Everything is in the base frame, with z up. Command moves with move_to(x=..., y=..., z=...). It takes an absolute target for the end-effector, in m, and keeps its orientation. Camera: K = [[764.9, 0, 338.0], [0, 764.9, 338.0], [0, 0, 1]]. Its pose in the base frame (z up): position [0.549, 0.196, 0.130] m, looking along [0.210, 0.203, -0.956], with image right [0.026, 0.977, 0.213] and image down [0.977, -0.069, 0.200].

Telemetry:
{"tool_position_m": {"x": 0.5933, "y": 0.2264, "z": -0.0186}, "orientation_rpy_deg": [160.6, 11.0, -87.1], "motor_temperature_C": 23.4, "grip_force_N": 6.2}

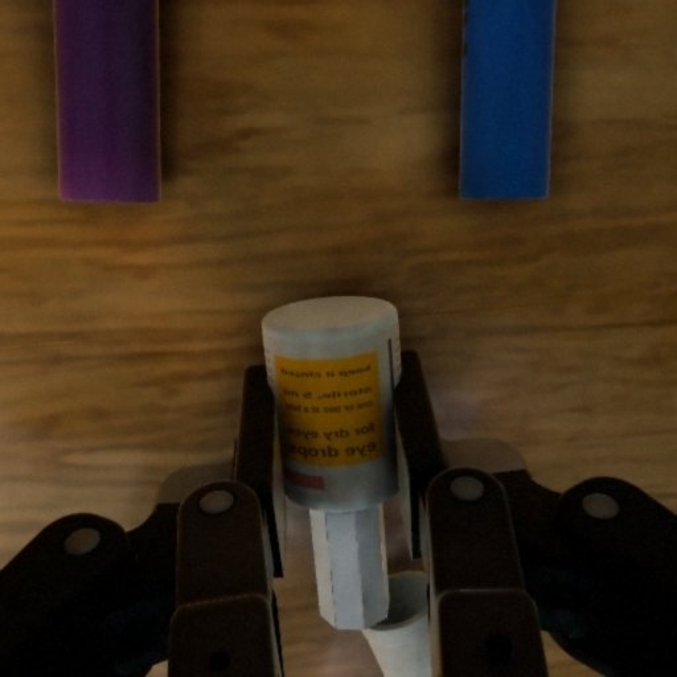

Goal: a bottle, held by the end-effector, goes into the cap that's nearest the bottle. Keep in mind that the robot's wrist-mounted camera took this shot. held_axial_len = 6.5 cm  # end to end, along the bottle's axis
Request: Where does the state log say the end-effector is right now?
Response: {"x": 0.5933, "y": 0.2264, "z": -0.0186}
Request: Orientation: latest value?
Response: [160.6, 11.0, -87.1]
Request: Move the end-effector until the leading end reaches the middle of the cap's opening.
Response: move_to(x=0.5946, y=0.2365, z=-0.0218)
